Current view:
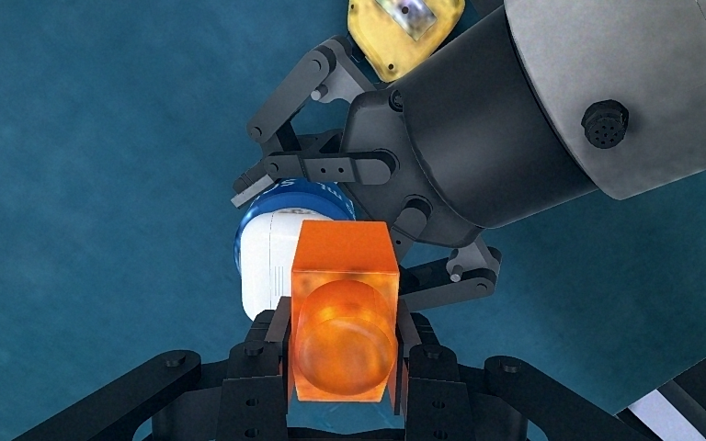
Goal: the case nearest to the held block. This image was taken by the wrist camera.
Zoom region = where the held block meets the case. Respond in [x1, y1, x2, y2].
[210, 141, 510, 441]
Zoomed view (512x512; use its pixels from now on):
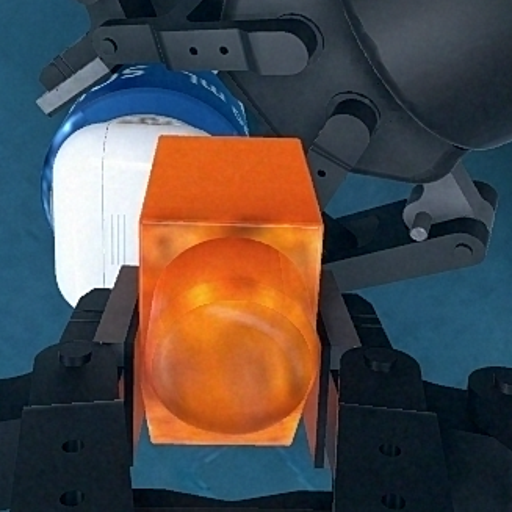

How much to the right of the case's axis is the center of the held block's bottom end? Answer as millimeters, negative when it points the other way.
+20.9

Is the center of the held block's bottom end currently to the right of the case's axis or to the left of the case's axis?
right

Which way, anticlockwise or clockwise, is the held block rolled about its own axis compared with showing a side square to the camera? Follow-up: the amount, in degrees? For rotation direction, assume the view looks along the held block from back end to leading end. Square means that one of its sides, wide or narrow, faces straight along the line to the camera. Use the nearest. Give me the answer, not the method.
clockwise, 2°

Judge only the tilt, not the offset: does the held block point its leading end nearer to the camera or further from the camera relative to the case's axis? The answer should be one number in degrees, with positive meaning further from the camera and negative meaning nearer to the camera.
-2

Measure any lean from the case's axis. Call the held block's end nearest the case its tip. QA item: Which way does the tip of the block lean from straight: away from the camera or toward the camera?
The tip leans 2° toward the camera.

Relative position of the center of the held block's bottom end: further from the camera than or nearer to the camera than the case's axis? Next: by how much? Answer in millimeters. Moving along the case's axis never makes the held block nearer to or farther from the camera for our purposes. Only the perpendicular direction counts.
nearer, 7.6 mm

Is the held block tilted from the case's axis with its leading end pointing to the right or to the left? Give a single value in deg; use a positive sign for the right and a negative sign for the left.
0

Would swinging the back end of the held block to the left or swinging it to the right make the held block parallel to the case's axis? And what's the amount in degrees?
0°
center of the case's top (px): (138, 240)
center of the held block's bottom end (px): (225, 267)
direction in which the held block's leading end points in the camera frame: [-0.02, -0.33, 0.94]
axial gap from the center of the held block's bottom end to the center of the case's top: 24.0 mm
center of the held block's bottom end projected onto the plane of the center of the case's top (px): (225, 222)
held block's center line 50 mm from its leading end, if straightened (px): (225, 412)
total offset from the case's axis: 22.3 mm
